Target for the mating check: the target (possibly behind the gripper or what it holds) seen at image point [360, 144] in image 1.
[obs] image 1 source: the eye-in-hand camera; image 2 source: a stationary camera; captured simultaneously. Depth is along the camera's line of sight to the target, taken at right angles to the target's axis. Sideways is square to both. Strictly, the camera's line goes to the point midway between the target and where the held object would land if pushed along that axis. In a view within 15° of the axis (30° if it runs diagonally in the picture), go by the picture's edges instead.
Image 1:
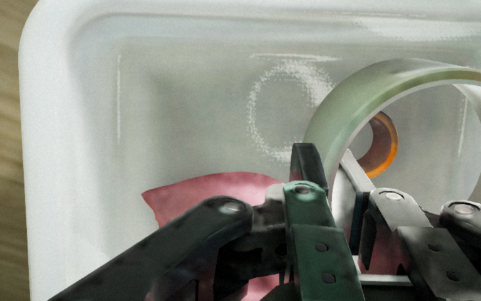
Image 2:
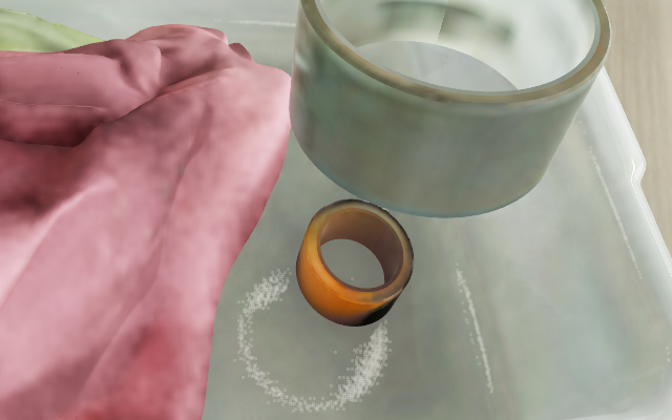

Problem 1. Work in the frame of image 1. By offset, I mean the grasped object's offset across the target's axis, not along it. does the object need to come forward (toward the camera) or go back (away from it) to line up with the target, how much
back, 12.2 mm
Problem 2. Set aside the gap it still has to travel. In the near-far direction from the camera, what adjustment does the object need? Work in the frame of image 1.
Move it farther from the camera.
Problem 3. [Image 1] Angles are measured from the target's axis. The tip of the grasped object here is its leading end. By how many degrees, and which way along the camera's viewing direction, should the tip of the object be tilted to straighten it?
4° toward the camera
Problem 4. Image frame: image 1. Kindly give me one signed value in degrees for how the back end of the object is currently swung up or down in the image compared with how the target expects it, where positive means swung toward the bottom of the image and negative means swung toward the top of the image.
+7°
